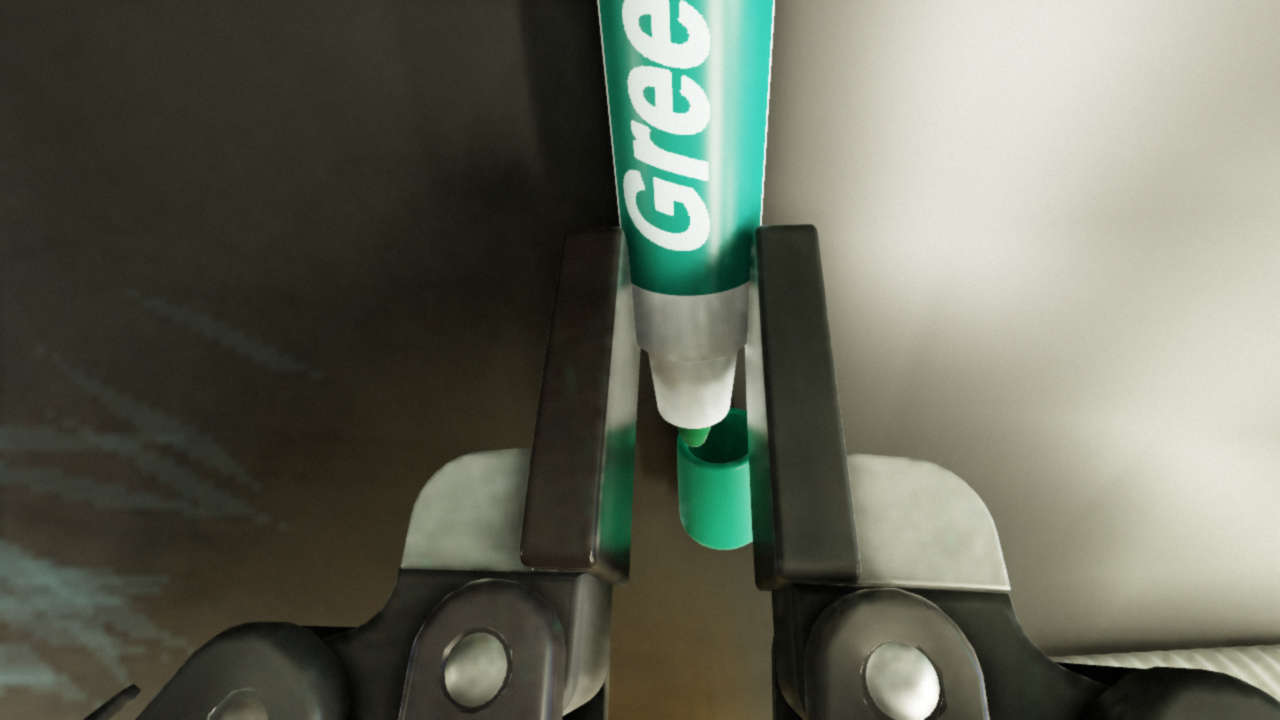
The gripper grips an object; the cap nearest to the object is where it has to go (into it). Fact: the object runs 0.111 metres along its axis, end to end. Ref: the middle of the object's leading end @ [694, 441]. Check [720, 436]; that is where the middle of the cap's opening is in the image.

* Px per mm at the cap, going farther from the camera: 4.0
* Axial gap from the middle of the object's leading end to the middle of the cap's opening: 8.4 mm
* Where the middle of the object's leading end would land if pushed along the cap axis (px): [700, 475]

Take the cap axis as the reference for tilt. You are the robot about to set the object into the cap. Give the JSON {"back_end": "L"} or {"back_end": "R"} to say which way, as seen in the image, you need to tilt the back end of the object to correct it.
{"back_end": "L"}

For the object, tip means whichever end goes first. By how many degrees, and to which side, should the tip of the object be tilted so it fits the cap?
6.1° to the right

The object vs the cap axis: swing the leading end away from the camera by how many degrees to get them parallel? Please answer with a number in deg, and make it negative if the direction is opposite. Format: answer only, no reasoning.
4.1

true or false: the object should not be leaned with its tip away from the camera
false

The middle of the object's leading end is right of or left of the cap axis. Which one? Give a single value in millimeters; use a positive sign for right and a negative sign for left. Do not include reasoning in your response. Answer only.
-4.6

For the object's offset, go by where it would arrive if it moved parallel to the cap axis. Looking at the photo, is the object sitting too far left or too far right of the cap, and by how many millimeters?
Too far left, 4.6 mm

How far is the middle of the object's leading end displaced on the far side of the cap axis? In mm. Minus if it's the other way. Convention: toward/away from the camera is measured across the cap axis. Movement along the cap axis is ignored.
-8.4

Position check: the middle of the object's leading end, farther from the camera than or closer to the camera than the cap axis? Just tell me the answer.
Closer
